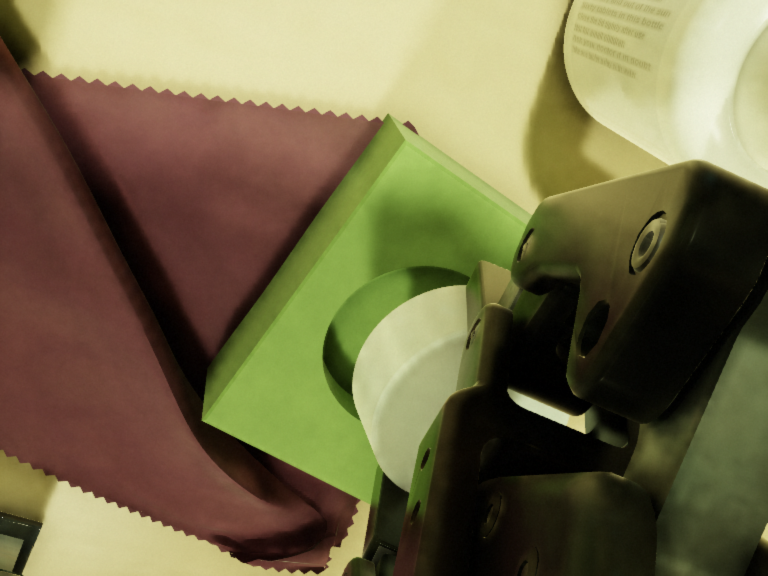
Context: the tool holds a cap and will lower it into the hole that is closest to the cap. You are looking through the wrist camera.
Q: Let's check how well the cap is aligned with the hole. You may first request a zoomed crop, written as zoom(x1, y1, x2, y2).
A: zoom(220, 70, 660, 510)
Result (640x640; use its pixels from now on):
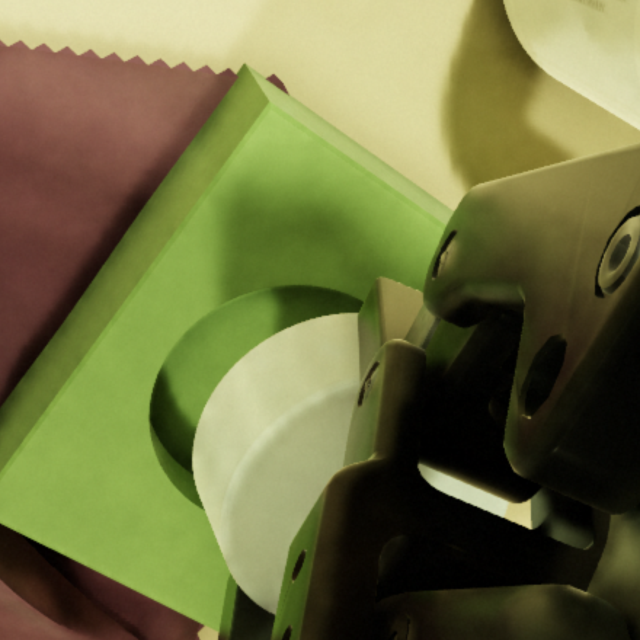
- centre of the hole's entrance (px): (286, 412)
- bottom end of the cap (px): (331, 440)
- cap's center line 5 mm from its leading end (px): (341, 457)
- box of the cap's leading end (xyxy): [191, 312, 464, 555]
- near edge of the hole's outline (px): (240, 295)
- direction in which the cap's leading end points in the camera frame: [-0.25, -0.44, 0.86]
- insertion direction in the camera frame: [-0.14, -0.41, 0.90]
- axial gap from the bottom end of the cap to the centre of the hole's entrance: 23.3 mm
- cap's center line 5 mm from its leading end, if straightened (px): (338, 456)
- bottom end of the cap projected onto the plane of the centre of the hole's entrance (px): (303, 372)
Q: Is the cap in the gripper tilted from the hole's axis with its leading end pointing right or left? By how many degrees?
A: left, 5 degrees
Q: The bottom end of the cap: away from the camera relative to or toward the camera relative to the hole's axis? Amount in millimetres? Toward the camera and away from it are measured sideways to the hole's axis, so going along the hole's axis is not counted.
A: toward, 6.2 mm
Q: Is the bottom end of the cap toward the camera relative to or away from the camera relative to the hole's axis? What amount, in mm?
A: toward, 6.2 mm
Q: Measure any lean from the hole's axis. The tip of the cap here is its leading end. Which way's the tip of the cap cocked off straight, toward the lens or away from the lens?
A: Toward
